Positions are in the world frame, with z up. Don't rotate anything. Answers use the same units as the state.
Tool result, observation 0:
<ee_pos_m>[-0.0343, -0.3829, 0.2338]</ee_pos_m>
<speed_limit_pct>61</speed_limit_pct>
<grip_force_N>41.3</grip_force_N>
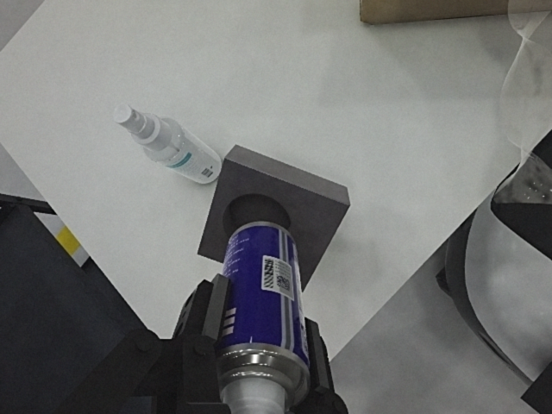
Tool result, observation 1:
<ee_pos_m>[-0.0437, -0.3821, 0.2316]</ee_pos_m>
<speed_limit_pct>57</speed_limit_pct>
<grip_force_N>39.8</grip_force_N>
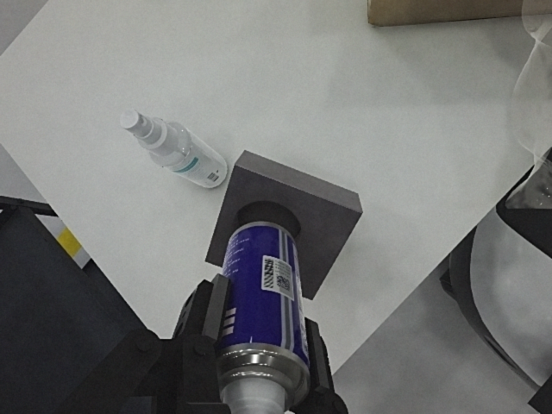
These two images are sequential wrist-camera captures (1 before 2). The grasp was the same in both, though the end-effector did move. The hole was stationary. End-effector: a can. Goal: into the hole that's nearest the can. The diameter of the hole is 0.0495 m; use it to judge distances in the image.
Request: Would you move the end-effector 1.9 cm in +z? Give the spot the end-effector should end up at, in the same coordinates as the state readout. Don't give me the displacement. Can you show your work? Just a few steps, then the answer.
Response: Now at [-0.0437, -0.3821, 0.2316]
Move by [0.0000, 0.0000, 0.0190]
x: -0.0437 + 0.0000 = -0.0437
y: -0.3821 + 0.0000 = -0.3821
z: 0.2316 + 0.0190 = 0.2506
Final answer: [-0.0437, -0.3821, 0.2506]
